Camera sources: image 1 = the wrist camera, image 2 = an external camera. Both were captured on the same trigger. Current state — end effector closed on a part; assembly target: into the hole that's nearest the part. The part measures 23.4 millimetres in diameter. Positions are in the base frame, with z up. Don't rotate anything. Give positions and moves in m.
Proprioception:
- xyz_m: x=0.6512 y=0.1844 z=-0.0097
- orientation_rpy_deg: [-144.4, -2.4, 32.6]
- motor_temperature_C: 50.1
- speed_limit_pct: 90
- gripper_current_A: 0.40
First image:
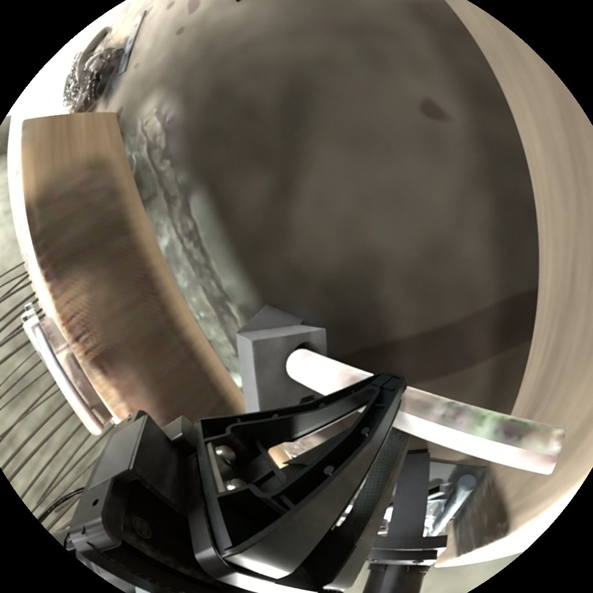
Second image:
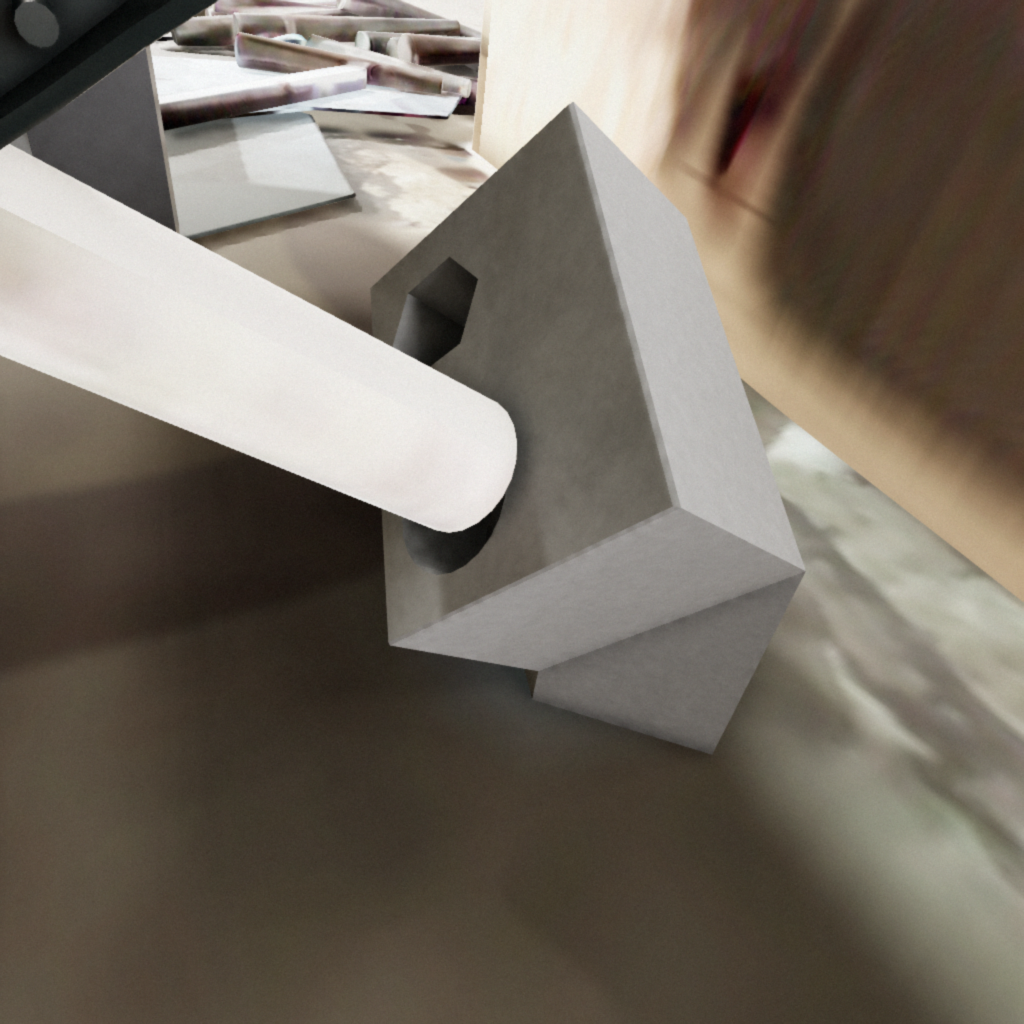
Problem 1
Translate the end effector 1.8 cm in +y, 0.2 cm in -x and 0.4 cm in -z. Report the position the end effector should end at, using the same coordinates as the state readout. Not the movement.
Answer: x=0.6492 y=0.2024 z=-0.0137
